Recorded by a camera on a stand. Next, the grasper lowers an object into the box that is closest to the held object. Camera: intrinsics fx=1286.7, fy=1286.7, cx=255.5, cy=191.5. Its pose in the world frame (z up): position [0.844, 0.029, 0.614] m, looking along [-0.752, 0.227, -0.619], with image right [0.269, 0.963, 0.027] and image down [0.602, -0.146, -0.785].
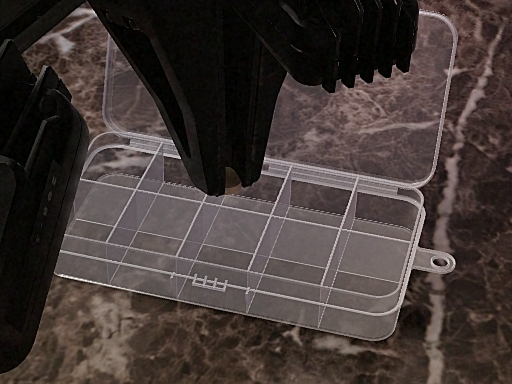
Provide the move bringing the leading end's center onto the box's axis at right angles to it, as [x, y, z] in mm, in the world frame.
[-0.2, 0.2, 0.0]
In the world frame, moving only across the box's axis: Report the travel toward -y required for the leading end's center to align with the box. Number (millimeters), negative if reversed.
0
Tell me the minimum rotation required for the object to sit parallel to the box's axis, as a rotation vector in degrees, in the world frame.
[0, 1, 0]
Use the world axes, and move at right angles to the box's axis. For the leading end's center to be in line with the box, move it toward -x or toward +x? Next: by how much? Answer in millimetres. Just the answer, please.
0 mm
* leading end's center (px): (224, 187)
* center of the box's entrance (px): (224, 236)
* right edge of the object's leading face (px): (242, 187)
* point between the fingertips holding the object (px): (226, 182)
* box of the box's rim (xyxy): [177, 203, 269, 270]
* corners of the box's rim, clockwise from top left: (203, 203), (269, 215), (246, 270), (177, 256)
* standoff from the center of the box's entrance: 21 mm
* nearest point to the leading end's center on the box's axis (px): (225, 187)
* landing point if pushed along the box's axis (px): (224, 236)
